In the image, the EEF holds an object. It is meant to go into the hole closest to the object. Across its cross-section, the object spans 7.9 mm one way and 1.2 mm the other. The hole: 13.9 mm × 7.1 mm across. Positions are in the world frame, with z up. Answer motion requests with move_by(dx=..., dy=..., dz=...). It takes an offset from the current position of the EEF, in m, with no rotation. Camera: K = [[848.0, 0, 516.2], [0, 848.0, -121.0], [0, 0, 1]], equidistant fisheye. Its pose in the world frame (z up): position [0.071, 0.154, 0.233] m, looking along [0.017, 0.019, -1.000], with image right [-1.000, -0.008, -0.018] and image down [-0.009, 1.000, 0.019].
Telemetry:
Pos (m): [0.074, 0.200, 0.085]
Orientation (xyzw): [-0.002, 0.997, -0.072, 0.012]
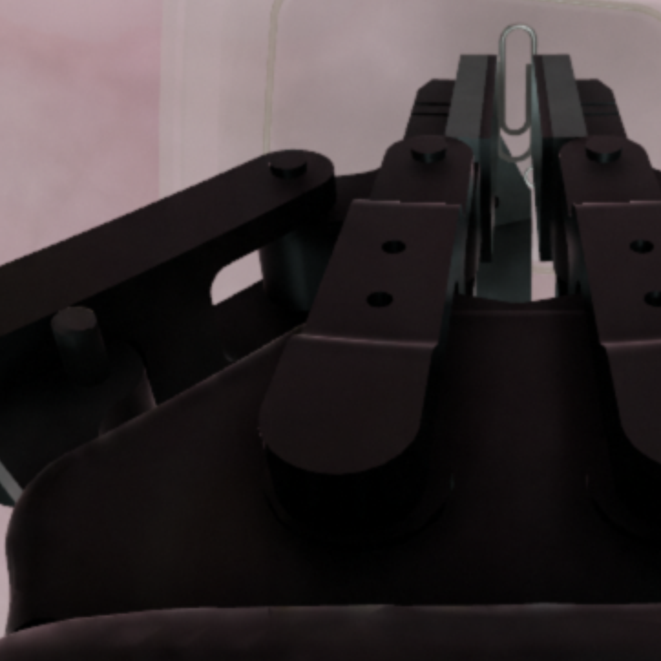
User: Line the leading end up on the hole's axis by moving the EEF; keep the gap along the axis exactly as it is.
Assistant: move_by(dx=0.010, dy=0.000, dz=0.000)
